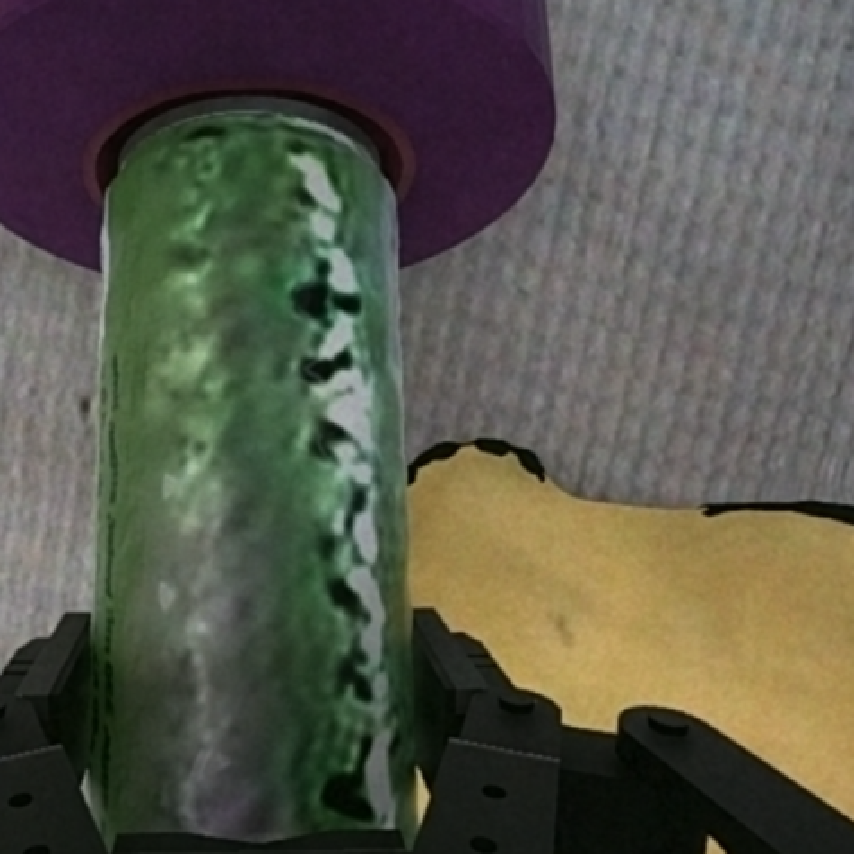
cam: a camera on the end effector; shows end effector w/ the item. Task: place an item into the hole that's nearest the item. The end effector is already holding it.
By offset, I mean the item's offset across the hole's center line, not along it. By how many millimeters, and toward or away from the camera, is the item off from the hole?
4 mm toward the camera.
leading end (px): (249, 176)
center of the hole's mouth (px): (249, 184)
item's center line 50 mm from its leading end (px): (250, 420)
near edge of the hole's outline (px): (247, 87)
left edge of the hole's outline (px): (97, 186)
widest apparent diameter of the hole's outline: 307 px
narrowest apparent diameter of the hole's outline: 161 px
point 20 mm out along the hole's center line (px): (250, 276)
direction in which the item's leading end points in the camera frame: [0.00, -0.99, 0.17]
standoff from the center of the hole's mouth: 0.001 m
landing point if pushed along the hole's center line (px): (249, 173)
